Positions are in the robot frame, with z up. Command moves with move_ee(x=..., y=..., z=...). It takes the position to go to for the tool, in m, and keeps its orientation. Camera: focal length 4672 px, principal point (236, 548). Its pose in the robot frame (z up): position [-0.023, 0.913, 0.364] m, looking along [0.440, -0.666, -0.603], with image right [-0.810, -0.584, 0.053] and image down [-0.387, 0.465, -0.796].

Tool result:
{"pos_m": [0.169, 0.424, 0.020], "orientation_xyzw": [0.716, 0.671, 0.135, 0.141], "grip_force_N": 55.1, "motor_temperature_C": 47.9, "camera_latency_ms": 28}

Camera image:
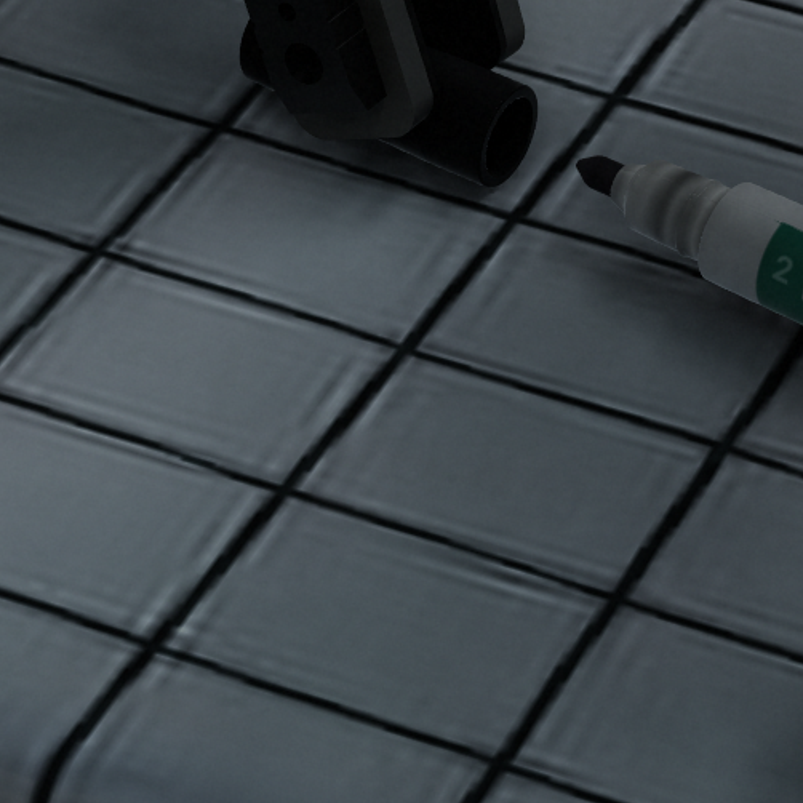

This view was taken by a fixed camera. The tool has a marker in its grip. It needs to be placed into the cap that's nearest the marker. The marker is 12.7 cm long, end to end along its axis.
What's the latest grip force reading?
55.1 N

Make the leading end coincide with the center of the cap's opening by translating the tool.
move_ee(x=0.183, y=0.421, z=0.017)
